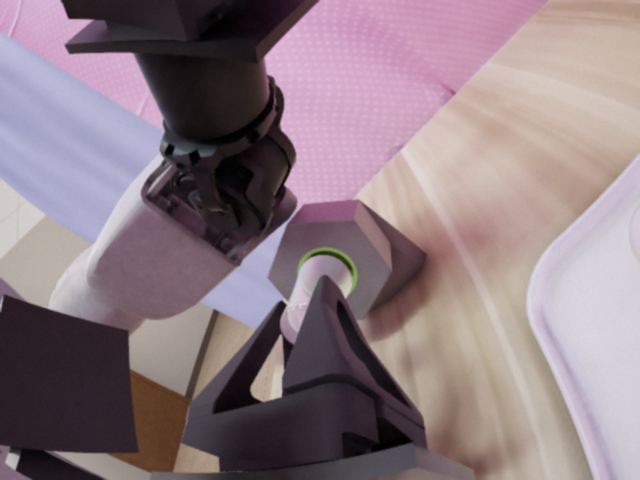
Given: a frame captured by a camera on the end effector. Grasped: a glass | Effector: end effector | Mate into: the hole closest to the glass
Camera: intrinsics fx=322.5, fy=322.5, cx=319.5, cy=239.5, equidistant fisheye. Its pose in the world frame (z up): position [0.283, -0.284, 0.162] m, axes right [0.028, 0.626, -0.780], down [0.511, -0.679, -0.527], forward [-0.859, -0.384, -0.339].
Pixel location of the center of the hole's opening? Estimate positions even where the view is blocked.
x=327, y=275

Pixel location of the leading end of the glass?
x=324, y=280

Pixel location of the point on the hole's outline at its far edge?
x=319, y=297

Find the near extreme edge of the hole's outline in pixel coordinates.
x=334, y=252

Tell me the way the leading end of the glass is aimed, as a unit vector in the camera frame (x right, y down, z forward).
[0.19, -0.31, 0.93]

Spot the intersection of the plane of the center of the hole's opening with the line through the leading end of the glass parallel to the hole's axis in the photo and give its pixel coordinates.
x=326, y=274

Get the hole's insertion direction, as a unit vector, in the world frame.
[-0.97, 0.00, -0.25]

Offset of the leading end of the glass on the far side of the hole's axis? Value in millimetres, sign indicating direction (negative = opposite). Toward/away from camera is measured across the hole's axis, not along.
0

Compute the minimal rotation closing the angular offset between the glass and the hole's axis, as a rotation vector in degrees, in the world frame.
[0, 3, -2]

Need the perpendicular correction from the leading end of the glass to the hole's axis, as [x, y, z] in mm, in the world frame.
[0.1, -0.3, -0.4]
